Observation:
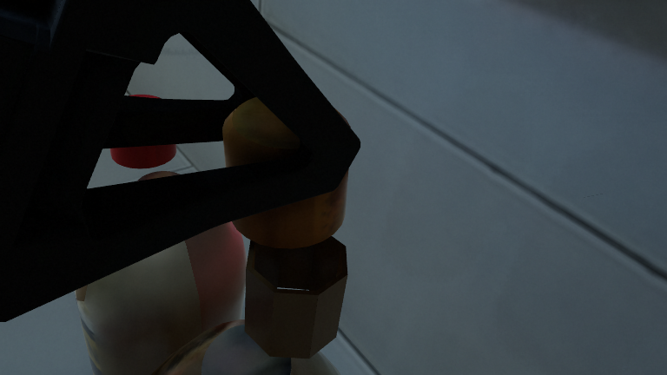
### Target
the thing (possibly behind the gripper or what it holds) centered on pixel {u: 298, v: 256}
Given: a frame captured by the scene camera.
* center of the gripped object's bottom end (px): (287, 207)
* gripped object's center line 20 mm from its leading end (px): (289, 149)
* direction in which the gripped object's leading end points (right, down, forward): [-0.07, 0.80, 0.60]
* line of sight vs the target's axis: 46°
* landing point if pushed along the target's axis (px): (287, 218)
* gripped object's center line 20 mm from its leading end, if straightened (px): (292, 149)
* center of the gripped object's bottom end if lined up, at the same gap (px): (299, 245)
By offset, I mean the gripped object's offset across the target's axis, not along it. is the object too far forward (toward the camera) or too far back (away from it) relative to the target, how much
too far back, 15.5 mm
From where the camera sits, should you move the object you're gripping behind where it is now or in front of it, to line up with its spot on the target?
In front
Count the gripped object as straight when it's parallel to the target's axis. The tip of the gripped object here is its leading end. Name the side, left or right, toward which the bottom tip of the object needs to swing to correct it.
left
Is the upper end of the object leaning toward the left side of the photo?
Yes
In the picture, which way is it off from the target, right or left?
left
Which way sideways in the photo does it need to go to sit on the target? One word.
right
